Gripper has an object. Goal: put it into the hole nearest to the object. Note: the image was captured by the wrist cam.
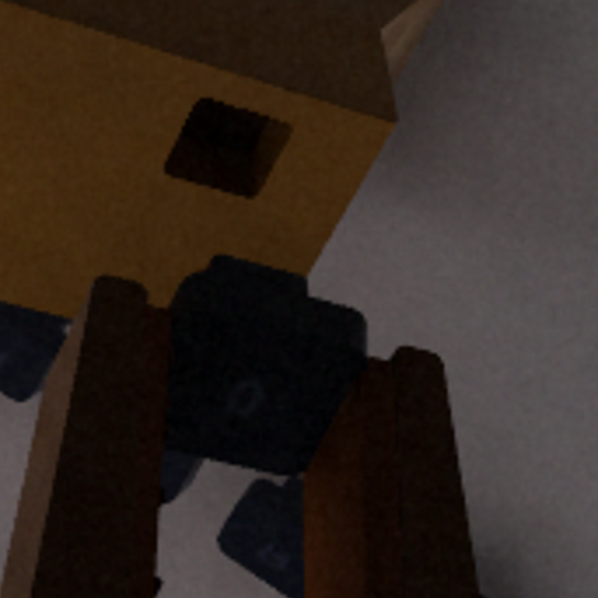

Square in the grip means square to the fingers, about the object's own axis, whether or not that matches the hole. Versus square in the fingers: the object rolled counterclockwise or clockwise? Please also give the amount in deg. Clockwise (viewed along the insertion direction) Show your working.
Across its leading end, its midline runs from (195, 289) to (291, 314)
Square in the fingers, that would run from (195, 290) to (291, 313)
So it's rolled about 2° clockwise
Answer: Clockwise, 2 degrees

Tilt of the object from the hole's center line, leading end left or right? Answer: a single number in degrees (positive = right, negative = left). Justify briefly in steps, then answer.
Leading end at (243, 302)
10 mm back along its center line: (249, 383)
If it were straight, that would be at (250, 386)
The difference has a component of 1.0 px left
At about 12.58 px/mm, that's 1.0 / 12.58 = 0.1 mm
Its tail end leans asin(0.1 / 10) = 1° that way, so its leading end points right
Answer: 1

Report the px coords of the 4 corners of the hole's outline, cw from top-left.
(199, 95), (296, 125), (255, 200), (159, 173)

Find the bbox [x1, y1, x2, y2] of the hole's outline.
[159, 95, 296, 200]

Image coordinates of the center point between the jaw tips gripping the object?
(245, 372)

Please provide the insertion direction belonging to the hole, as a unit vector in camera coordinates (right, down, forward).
[-0.15, -0.61, 0.78]

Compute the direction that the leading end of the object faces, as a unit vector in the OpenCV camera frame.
[-0.14, -0.58, 0.80]

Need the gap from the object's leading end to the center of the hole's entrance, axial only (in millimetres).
20.3 mm

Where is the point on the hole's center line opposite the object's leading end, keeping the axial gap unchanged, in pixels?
(240, 298)

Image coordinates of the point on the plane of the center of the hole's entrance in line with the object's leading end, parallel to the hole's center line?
(231, 153)
